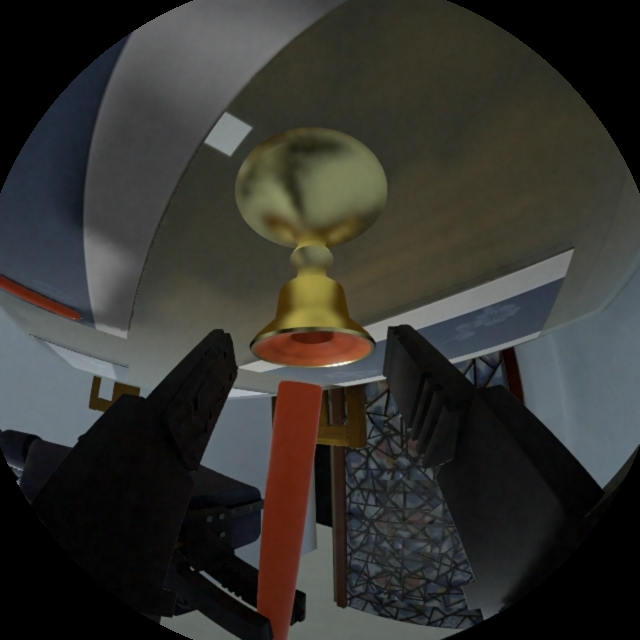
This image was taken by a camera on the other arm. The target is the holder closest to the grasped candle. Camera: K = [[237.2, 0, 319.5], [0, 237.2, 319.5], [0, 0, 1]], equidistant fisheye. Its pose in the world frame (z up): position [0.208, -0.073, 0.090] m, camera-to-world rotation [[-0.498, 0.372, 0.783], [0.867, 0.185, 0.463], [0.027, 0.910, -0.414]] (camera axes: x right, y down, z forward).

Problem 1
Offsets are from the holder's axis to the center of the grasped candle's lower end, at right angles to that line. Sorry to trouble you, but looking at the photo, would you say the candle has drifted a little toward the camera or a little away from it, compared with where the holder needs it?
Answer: toward
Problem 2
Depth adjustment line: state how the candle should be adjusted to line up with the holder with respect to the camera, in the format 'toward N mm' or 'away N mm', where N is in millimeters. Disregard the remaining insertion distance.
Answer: away 1.6 mm
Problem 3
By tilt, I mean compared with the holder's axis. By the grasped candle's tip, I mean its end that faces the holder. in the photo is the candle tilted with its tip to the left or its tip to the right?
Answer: right
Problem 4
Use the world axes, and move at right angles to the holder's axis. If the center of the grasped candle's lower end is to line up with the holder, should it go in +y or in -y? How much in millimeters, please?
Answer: +y, 3.6 mm
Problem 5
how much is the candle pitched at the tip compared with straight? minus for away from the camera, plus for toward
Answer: +4°
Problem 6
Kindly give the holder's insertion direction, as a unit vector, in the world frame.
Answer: [0.00, 0.00, -1.00]
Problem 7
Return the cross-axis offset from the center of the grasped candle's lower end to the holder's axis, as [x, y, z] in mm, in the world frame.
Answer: [-0.1, 3.6, 0.0]
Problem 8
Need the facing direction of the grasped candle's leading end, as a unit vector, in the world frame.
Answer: [-0.13, 0.09, -0.99]
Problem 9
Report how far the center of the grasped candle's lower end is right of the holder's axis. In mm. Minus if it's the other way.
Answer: -3.3
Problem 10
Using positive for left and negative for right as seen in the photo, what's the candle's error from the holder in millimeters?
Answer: +3.3 mm
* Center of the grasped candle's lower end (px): (301, 383)
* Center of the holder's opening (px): (312, 353)
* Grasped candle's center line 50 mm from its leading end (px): (280, 549)
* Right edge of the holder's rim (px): (366, 352)
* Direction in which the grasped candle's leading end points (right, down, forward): [0.12, -0.93, 0.35]
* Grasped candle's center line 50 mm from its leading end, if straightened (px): (306, 557)
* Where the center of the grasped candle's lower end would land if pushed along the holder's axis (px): (300, 352)
